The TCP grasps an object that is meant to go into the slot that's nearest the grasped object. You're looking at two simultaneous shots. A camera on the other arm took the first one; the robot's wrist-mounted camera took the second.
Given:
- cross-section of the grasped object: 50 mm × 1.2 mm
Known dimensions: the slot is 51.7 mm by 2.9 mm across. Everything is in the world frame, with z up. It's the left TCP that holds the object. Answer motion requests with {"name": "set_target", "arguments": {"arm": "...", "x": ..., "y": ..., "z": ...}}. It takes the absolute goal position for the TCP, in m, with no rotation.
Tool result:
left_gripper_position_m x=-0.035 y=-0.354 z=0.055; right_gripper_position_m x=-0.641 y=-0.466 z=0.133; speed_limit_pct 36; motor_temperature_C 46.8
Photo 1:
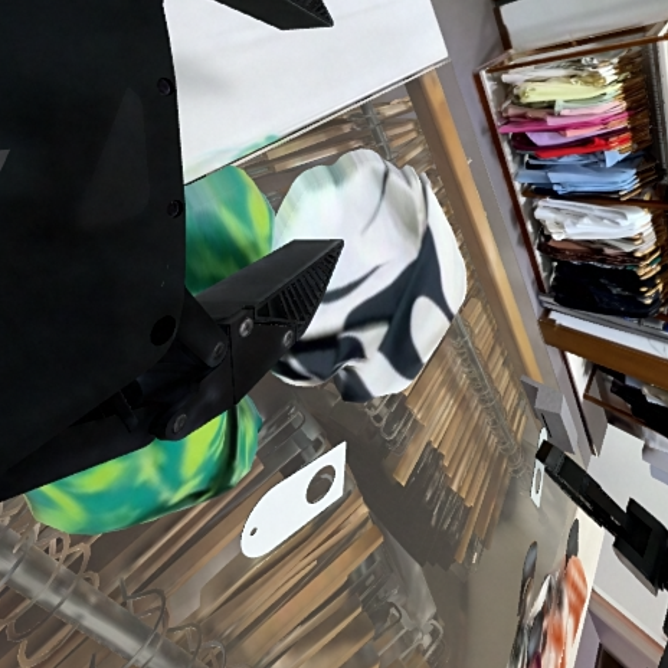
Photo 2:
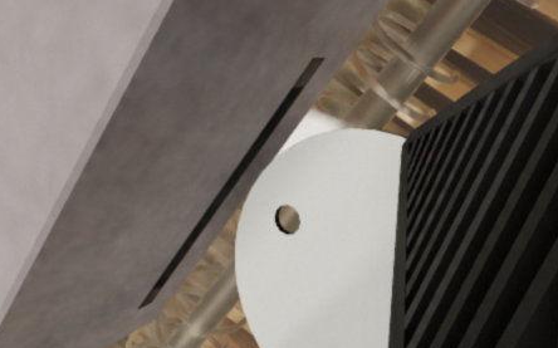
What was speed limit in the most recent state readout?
36%
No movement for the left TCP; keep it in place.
{"name": "set_target", "arguments": {"arm": "left", "x": -0.035, "y": -0.354, "z": 0.055}}
